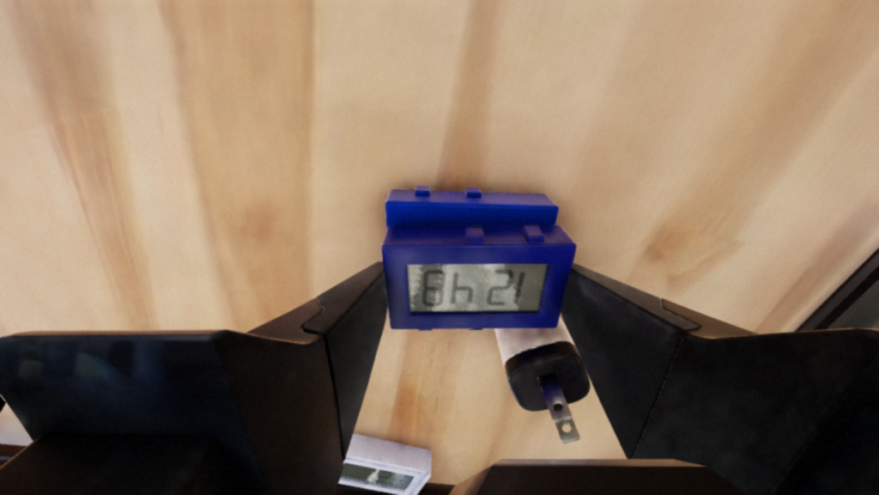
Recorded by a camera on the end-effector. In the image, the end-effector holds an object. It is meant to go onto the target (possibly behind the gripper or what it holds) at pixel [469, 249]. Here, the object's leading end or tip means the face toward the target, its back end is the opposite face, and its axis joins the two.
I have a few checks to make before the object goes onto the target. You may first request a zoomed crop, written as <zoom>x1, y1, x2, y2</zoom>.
<zoom>300, 100, 610, 410</zoom>
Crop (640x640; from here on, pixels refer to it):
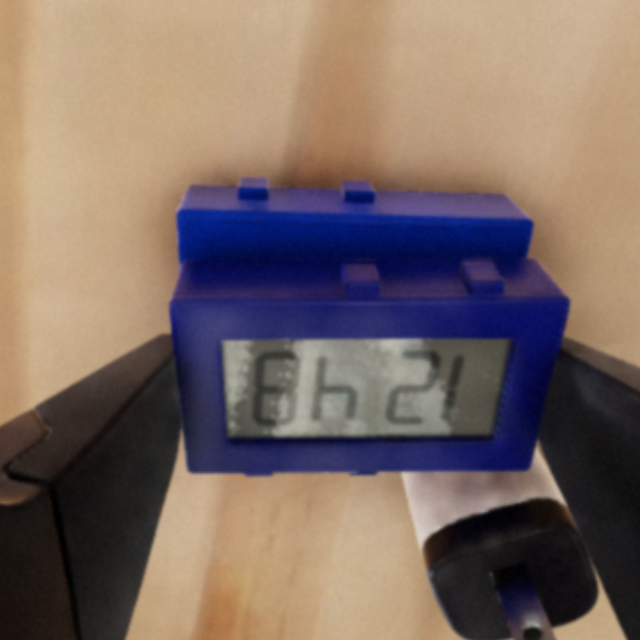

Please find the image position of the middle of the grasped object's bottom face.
(354, 343)

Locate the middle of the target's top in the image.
(349, 308)

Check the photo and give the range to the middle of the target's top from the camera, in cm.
10.9 cm

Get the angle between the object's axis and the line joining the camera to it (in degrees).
33

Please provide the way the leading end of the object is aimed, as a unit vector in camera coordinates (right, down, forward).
[-0.01, -0.48, 0.88]

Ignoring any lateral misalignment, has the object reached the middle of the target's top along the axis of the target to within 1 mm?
yes

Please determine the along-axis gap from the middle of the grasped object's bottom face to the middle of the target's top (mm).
0.9

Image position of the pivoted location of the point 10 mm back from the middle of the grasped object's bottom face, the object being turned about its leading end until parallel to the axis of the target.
(361, 375)

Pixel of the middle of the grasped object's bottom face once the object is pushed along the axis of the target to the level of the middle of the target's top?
(354, 340)

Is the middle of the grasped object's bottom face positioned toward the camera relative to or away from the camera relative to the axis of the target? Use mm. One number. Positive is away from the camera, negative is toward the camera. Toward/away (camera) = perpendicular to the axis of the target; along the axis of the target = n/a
6.7

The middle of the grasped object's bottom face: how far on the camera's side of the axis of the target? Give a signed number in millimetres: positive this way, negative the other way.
-6.7

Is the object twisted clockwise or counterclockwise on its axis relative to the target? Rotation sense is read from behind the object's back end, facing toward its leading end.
counterclockwise

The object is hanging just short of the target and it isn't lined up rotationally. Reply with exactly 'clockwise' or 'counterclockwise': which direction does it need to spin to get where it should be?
clockwise

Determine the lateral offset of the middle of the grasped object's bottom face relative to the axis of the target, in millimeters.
6.7
